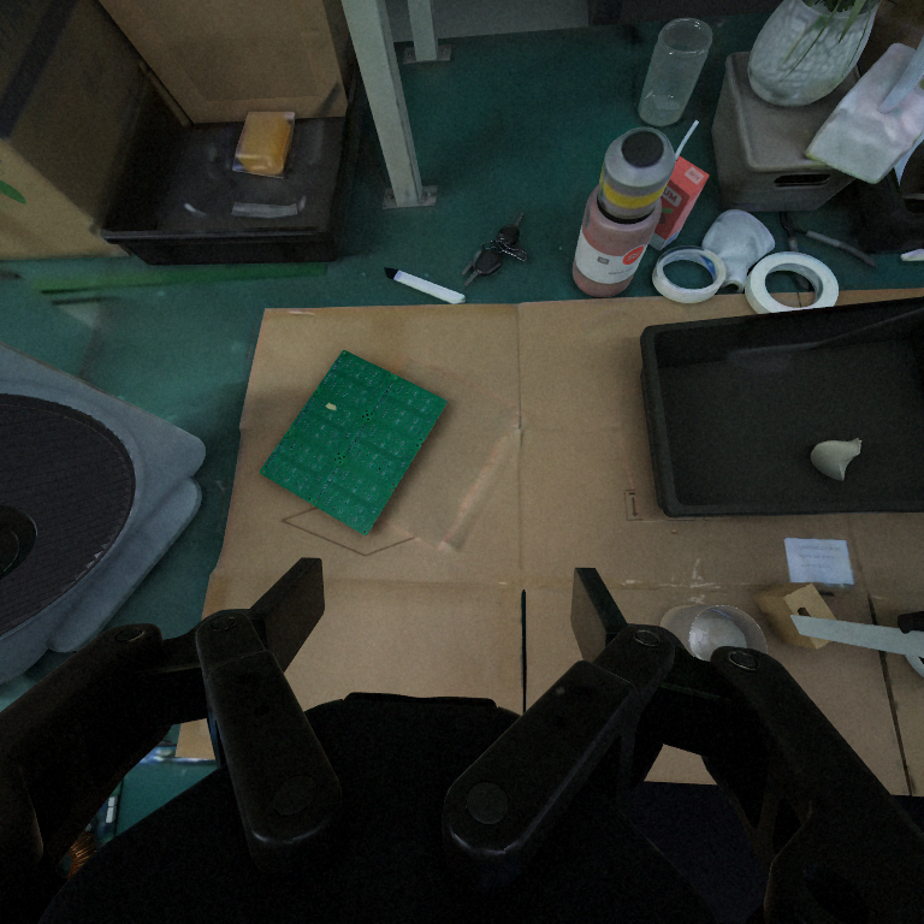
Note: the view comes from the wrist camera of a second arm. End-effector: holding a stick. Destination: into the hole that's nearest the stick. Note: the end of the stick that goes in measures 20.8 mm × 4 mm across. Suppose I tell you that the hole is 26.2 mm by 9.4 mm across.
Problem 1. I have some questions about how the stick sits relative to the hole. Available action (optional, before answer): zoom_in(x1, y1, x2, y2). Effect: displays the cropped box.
zoom_in(730, 550, 860, 680)
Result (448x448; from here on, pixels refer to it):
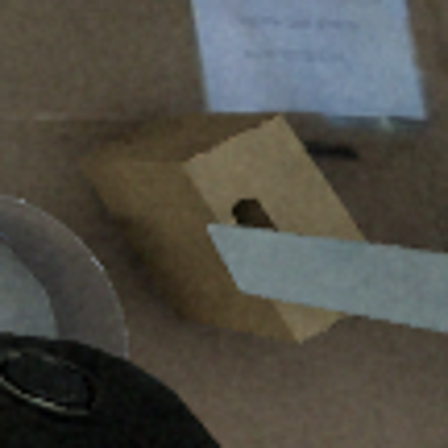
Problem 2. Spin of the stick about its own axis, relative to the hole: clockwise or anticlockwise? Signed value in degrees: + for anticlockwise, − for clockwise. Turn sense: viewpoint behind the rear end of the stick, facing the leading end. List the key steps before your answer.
Across its leading end, its midline runs from (211, 223) to (246, 292)
Matched to the hole, that would run from (207, 225) to (250, 290)
So it's rolled about 7° clockwise
=> -7
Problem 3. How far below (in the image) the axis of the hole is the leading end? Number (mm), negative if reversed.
+5.9
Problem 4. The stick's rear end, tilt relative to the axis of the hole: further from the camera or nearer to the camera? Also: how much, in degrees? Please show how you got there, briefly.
Leading end at (228, 257)
50 mm back along its center line: (350, 275)
If it were straight, that would be at (355, 274)
The difference has a component of 4.4 px nearer to the camera
At about 4.08 px/mm, that's 4.4 / 4.08 = 1.1 mm
Its rear end leans asin(1.1 / 50) = 1° that way, so its leading end points further from the camera
=> 1° nearer
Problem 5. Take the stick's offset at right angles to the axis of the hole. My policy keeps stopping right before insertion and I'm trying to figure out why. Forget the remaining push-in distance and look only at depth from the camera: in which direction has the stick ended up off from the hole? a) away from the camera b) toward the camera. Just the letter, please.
b
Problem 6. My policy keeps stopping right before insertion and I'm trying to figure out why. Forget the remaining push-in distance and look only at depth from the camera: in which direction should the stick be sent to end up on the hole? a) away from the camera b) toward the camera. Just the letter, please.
a
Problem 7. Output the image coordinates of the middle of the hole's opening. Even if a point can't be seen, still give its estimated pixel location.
(267, 242)
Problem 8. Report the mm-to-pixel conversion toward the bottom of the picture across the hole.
3.5
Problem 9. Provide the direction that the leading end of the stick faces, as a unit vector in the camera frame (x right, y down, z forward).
[0.10, 0.27, 0.96]
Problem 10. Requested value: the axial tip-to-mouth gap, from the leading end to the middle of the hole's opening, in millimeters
1.5
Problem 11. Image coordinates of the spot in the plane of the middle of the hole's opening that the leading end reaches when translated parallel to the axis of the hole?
(225, 257)
